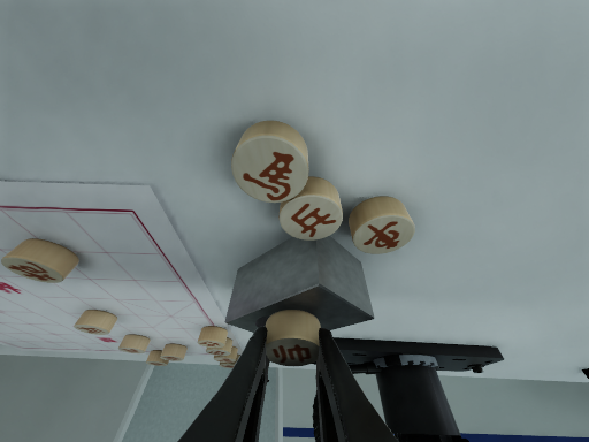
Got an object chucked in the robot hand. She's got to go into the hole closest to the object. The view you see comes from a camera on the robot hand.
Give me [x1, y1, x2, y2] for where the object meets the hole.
[220, 240, 360, 380]
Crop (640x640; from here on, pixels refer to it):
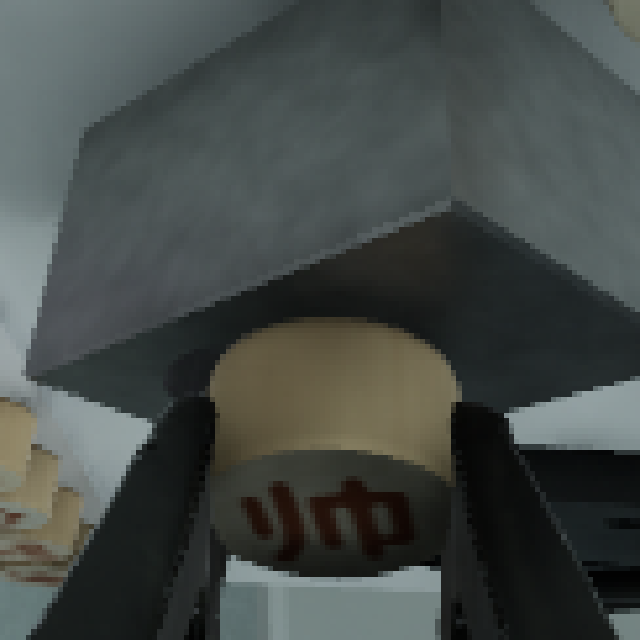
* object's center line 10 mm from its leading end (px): [331, 491]
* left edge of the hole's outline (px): [163, 384]
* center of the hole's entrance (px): [291, 389]
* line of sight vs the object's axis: 61 degrees
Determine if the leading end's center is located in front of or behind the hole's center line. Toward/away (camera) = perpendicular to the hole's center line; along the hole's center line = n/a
in front
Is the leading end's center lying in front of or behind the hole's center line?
in front
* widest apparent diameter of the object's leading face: 247 px
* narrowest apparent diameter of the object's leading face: 136 px
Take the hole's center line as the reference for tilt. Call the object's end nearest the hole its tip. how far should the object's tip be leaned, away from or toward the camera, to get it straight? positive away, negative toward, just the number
-10°
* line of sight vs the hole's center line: 71 degrees
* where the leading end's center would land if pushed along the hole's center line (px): [335, 343]
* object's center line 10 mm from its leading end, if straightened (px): [331, 498]
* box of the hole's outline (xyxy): [162, 338, 420, 432]
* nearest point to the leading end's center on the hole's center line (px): [289, 428]
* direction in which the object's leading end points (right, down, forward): [0.02, -0.56, 0.83]
